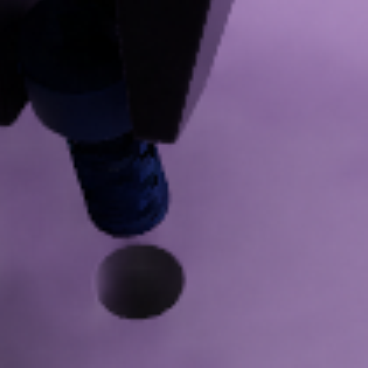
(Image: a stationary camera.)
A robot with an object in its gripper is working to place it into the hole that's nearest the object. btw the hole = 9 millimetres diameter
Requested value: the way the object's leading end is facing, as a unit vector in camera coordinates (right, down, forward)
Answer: [0.11, 0.56, 0.82]
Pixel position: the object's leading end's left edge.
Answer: [88, 212]
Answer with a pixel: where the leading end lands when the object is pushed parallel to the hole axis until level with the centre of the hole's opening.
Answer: [137, 280]
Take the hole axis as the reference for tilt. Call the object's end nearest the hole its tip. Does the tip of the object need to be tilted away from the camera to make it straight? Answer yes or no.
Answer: no
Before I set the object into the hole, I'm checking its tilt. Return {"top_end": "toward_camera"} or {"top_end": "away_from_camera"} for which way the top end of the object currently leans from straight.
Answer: {"top_end": "toward_camera"}
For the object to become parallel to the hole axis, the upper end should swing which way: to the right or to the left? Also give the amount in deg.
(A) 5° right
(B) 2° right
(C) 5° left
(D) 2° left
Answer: A
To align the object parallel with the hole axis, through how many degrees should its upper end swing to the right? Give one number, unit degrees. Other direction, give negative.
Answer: 5
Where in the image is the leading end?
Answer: [130, 205]
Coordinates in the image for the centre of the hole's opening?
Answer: [138, 280]
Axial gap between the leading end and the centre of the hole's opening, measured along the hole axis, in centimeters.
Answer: 1.33 cm
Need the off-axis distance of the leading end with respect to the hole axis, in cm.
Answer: 0.01
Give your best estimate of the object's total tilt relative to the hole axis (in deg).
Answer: 6
